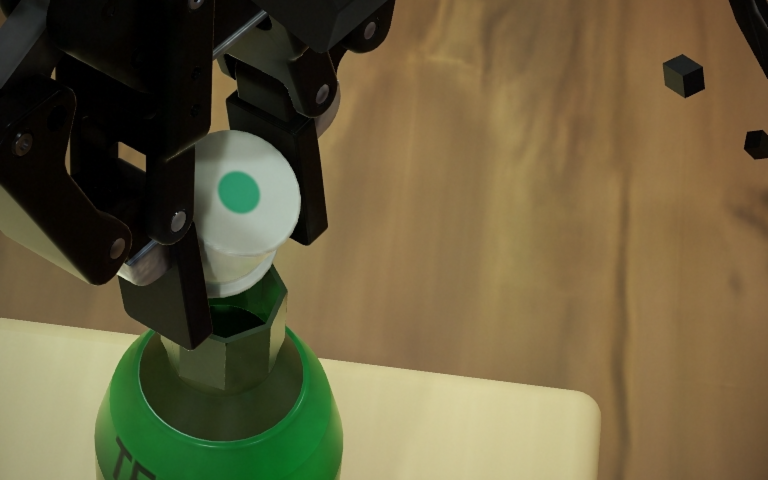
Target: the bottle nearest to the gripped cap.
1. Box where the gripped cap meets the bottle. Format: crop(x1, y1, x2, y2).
crop(10, 80, 350, 420)
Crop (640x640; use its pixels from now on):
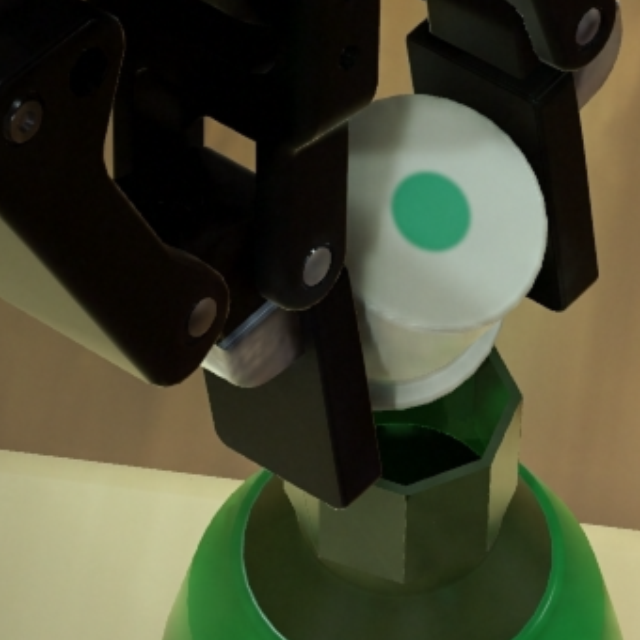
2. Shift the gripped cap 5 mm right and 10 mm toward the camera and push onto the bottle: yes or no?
No. Swing the gripped cap's upper end 19° left and 18° away from the camera, pivoting on its lower end. Then make that move, and slide it straight on.
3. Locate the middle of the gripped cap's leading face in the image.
(365, 271)
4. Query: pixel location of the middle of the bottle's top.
(403, 397)
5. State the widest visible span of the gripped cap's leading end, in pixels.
296 px
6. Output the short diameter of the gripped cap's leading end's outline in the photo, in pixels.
262 px
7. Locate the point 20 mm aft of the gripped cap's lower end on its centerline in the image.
(420, 221)
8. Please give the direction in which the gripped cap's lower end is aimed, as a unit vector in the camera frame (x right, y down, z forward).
[-0.39, 0.29, 0.87]
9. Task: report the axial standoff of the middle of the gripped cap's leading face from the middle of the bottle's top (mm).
12 mm
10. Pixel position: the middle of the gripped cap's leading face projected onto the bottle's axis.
(405, 339)
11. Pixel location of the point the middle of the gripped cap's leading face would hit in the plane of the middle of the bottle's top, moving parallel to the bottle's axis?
(364, 329)
